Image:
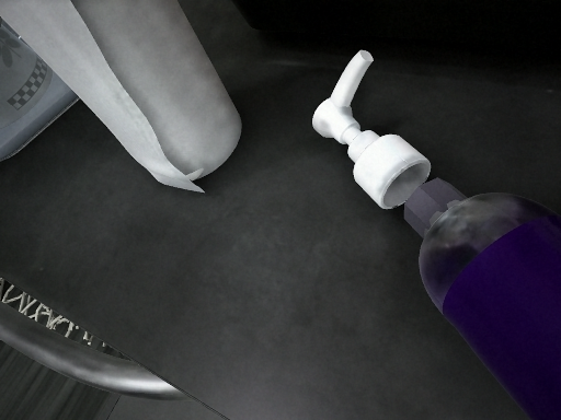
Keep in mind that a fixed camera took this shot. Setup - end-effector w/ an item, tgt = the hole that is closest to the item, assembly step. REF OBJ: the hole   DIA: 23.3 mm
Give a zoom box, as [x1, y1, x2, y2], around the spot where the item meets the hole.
[291, 120, 561, 390]
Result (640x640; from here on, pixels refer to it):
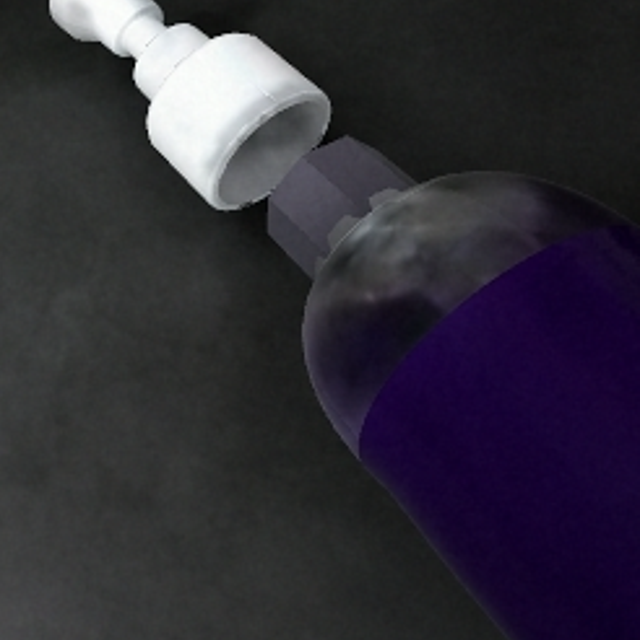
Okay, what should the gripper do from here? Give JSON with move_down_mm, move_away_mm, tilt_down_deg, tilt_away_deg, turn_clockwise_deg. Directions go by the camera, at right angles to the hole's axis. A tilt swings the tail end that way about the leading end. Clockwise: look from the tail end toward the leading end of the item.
{"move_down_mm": 1.1, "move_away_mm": 1.4, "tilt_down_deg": 0, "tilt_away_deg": 13, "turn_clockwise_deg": 0}
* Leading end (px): (320,191)
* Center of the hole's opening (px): (271,154)
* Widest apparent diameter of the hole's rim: 139 px
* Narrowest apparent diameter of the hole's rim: 56 px
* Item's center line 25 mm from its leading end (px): (428,289)
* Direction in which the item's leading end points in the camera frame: [-0.36, -0.60, 0.71]
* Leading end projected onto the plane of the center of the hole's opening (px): (273,148)
